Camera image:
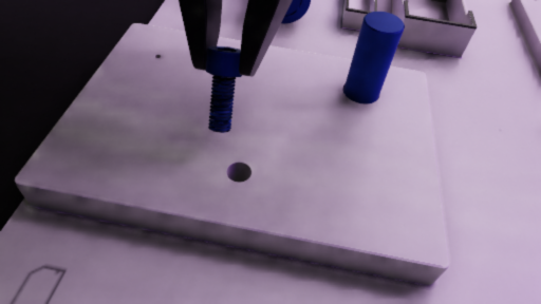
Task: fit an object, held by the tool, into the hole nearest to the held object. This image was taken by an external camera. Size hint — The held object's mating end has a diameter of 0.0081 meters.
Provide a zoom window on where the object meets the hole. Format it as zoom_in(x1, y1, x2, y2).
zoom_in(90, 30, 310, 250)
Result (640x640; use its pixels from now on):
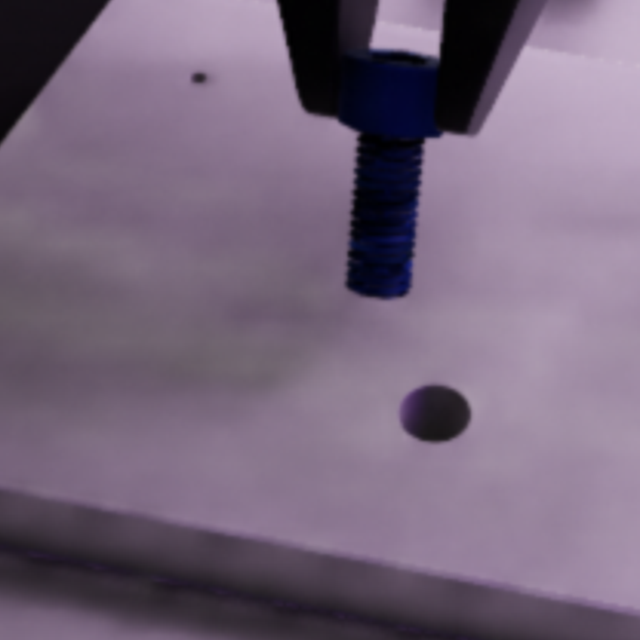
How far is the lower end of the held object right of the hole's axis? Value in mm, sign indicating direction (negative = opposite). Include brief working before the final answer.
Leading end at [377, 288], hole at [434, 412]
Gap along the axis ≈ 12.3 mm
Pushed straight in, it lands at [379, 353]
Its miss has a component of 54.4 px left
Scale that way ≈ 7.79 px/mm
Offset = 54.4 / 7.79 = 7.0 mm
Answer: -7.0
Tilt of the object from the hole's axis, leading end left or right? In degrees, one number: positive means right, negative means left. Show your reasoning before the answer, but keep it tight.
Leading end at [377, 288]
20 mm back along its center line: [391, 129]
If it were straight, that would be at [373, 164]
The difference has a component of 16.5 px right
At about 8.85 px/mm, that's 16.5 / 8.85 = 1.9 mm
Its top leans asin(1.9 / 20) = 5° that way, so its leading end points left
Answer: -5
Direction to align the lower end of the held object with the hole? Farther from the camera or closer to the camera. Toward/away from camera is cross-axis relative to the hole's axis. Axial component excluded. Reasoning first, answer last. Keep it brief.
Leading end at [377, 288], hole at [434, 412]
Gap along the axis ≈ 12.3 mm
Pushed straight in, it lands at [379, 353]
Its miss has a component of 59.9 px farther from the camera
Scale that way ≈ 5.98 px/mm
Offset = 59.9 / 5.98 = 10.0 mm
Answer: closer
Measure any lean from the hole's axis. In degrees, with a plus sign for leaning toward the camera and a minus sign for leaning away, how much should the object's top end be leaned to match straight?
+27°
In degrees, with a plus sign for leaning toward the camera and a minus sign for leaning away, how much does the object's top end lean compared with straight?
-27°
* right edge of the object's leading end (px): [411, 291]
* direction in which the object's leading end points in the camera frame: [-0.13, 0.92, 0.37]
